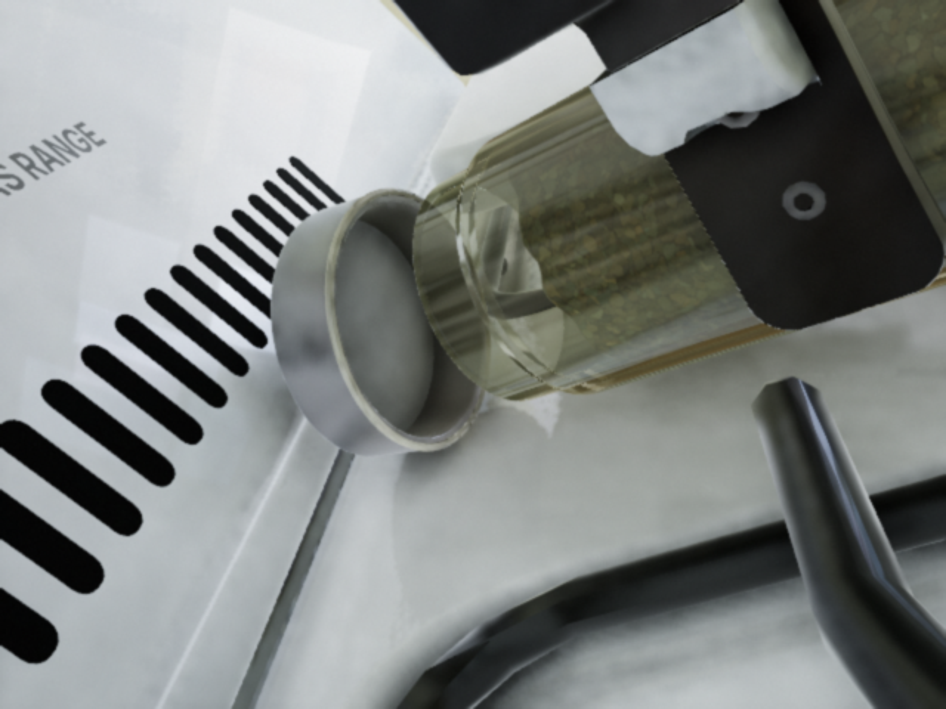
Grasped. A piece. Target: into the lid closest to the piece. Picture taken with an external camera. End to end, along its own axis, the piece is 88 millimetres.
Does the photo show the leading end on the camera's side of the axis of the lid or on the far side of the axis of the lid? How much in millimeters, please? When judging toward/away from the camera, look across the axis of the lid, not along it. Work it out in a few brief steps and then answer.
Leading end at (495, 287), lid at (418, 317)
Gap along the axis ≈ 11.9 mm
Pushed straight in, it lands at (439, 301)
Its miss has a component of 24.3 px away from the camera
Scale that way ≈ 3.22 px/mm
Offset = 24.3 / 3.22 = 7.5 mm
Final answer: 7.5 mm to the far side
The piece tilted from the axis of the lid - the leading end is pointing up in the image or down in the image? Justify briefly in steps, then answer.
Leading end at (495, 287)
50 mm back along its center line: (765, 172)
If it were straight, that would be at (790, 219)
The difference has a component of 50.2 px up in the image
At about 7.11 px/mm, that's 50.2 / 7.11 = 7.1 mm
Its rear end leans asin(7.1 / 50) = 8° that way, so its leading end points down in the image
Final answer: down
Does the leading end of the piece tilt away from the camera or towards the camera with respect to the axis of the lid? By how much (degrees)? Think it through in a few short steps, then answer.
If it were straight, the piece would be seen about 60° from end-on
It's seen about 54° from end-on
Its rear end leans 60 - 54 = 6° towards the camera, so its leading end points away from the camera
Final answer: 6° away
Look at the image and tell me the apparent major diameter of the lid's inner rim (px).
240
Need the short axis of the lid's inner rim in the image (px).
139
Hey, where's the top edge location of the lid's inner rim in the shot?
(390, 198)
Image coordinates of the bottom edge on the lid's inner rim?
(445, 435)
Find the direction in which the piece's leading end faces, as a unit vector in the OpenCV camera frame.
[-0.73, 0.28, 0.62]
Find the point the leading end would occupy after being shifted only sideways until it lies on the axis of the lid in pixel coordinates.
(476, 305)
